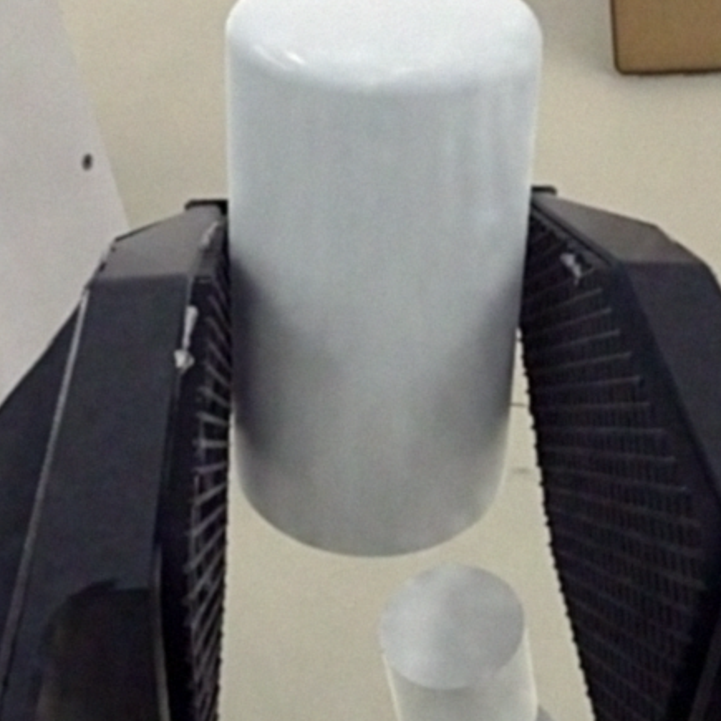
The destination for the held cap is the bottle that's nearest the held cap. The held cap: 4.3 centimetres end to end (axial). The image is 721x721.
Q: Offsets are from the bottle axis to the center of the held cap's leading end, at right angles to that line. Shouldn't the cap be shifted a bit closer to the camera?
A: Yes
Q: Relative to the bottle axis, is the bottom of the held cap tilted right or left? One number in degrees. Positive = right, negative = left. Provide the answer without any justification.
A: -11
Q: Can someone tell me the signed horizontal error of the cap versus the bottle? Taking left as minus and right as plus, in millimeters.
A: -4.3 mm
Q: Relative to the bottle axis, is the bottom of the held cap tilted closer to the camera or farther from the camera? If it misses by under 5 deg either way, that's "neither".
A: neither
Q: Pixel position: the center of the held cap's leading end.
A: [370, 457]
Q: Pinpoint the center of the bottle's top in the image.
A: [450, 617]
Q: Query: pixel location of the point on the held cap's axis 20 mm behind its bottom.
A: [376, 267]
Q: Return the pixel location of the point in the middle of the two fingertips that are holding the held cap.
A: [366, 214]
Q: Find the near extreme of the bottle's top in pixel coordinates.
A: [464, 681]
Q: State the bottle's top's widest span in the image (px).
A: 148
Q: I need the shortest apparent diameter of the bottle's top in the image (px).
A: 121
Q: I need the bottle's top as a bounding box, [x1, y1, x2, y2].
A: [377, 558, 524, 683]
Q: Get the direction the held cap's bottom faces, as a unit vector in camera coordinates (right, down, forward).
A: [-0.03, 0.89, 0.46]
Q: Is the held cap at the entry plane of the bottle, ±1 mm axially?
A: No
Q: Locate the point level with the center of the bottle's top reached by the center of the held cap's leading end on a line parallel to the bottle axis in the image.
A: [405, 619]
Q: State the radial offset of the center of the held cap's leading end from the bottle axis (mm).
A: 4.4
